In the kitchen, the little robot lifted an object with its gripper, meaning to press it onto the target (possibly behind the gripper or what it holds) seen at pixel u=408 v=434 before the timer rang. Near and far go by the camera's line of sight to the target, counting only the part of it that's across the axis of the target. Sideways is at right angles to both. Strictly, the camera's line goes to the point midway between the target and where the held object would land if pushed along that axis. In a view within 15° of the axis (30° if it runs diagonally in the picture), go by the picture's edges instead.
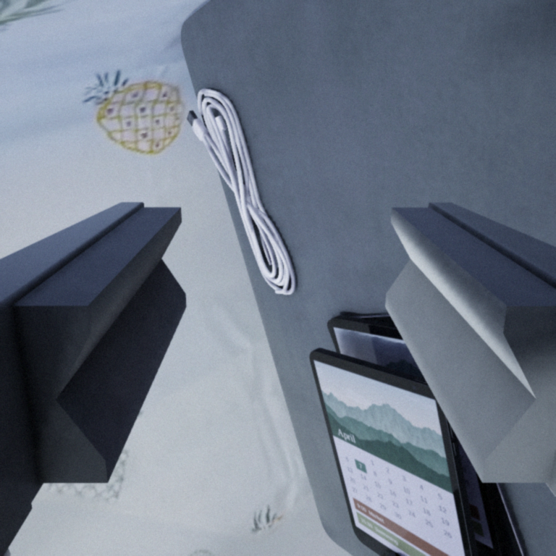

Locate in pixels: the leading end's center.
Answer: (395,474)
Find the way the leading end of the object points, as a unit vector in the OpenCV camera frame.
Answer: [0.78, -0.35, 0.52]
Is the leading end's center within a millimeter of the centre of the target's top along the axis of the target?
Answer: no
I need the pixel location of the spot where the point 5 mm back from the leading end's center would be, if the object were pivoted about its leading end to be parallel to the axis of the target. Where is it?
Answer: (391,477)
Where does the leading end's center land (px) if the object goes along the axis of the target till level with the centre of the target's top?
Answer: (422,452)
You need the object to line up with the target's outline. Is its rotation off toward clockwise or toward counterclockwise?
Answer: It's off toward clockwise.
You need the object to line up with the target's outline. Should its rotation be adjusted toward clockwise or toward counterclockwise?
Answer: It should be adjusted toward counterclockwise.
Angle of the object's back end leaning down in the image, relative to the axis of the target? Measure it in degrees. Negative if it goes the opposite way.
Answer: 0
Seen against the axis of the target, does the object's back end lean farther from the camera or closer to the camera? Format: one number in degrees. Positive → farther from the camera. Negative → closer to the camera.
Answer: -1
